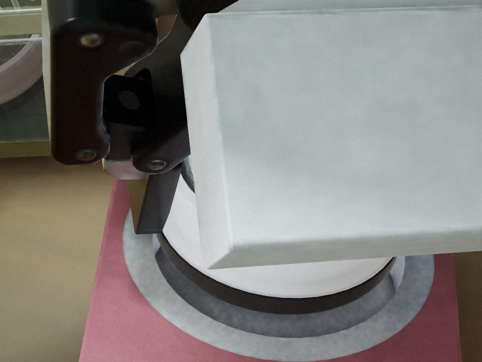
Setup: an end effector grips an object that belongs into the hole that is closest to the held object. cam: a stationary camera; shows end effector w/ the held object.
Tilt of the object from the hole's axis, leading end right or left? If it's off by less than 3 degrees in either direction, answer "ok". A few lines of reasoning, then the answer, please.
Leading end at (276, 227)
10 mm back along its center line: (280, 201)
If it were straight, that would be at (280, 201)
The difference has a component of 0.2 px right
At about 3.54 px/mm, that's 0.2 / 3.54 = 0.1 mm
Its rear end leans asin(0.1 / 10) = 1° that way, so its leading end points left
=> ok

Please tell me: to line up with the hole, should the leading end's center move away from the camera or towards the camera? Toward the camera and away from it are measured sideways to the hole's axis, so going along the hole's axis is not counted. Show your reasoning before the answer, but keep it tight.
Leading end at (276, 227), hole at (279, 244)
Gap along the axis ≈ 3.0 mm
Pushed straight in, it lands at (275, 235)
Its miss has a component of 8.3 px away from the camera
Scale that way ≈ 2.37 px/mm
Offset = 8.3 / 2.37 = 3.5 mm
=> towards

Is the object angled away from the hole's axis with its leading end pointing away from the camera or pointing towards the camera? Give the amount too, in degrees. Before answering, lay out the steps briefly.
If it were straight, the object would be seen about 48° from end-on
It's seen about 48° from end-on
Its rear end leans 48 - 48 = 0°
=> 0 degrees

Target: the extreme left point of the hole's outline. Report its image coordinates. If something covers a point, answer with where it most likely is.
(154, 225)

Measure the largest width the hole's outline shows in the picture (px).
254 px

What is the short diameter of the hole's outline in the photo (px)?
173 px

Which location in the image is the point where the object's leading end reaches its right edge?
(398, 246)

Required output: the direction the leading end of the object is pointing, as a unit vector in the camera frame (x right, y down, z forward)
[-0.10, 0.76, 0.65]
